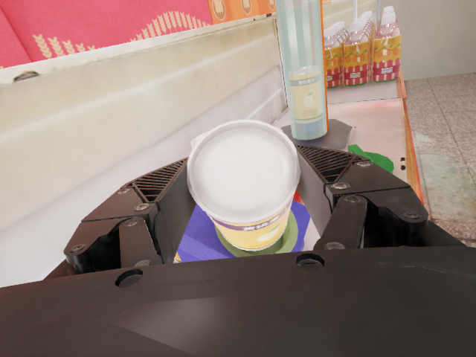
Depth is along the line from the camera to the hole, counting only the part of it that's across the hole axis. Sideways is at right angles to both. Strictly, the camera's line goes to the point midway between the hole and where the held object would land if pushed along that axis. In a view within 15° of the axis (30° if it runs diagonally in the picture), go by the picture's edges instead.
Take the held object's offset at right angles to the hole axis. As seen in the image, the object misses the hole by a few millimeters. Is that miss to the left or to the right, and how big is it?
To the left, 6.6 mm
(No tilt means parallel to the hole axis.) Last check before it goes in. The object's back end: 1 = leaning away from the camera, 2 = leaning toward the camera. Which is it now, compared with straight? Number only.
2
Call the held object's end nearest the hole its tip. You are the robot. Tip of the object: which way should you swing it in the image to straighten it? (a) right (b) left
b
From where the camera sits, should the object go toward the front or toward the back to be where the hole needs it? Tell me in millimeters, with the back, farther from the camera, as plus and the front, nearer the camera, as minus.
+7.7 mm
